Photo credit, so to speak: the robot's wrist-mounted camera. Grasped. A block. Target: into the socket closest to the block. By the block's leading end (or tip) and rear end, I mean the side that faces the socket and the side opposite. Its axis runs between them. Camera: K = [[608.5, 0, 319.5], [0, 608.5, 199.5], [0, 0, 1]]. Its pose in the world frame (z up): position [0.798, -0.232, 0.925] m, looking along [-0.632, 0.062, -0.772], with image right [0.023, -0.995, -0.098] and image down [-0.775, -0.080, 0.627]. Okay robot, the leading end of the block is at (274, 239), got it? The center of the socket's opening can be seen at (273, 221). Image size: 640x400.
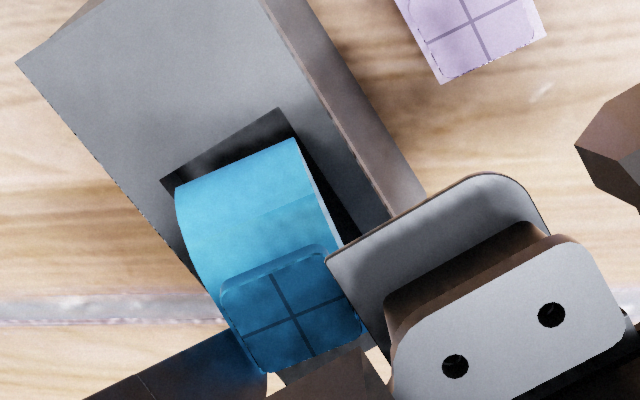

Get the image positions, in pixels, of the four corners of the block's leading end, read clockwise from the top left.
(174, 187), (293, 136), (362, 285), (257, 329)
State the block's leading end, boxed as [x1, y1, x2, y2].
[174, 136, 362, 329]
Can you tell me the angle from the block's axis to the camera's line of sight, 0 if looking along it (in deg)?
29
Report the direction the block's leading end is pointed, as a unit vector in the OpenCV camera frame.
[-0.12, -0.42, 0.90]
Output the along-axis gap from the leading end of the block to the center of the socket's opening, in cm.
0.46
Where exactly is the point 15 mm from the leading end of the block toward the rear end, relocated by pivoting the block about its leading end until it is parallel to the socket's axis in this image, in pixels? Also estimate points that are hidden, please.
(276, 269)
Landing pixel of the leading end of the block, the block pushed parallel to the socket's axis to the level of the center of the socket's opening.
(273, 231)
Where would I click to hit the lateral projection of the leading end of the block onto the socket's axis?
(274, 229)
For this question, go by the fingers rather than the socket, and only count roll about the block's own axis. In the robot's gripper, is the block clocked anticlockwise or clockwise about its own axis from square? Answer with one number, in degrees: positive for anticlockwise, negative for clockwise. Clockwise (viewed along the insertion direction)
-8
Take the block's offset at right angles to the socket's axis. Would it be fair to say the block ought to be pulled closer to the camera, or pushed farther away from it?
pulled
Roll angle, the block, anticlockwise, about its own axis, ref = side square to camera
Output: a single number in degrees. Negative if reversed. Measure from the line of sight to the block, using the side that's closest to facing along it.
19
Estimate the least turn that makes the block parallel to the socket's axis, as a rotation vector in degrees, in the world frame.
[0, 0, 0]
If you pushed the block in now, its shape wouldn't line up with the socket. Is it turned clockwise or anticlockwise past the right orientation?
It's turned clockwise past it.
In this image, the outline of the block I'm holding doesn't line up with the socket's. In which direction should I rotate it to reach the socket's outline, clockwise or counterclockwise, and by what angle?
Counterclockwise, 8°.
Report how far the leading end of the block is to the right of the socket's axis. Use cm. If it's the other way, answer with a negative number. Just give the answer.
-0.03
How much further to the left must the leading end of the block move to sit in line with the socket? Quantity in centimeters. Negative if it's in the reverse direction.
-0.03
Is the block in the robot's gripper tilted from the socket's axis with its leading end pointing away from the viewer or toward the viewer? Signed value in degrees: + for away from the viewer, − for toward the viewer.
-1
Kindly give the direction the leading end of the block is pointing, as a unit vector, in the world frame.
[-0.24, 0.20, -0.95]
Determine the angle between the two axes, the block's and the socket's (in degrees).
1
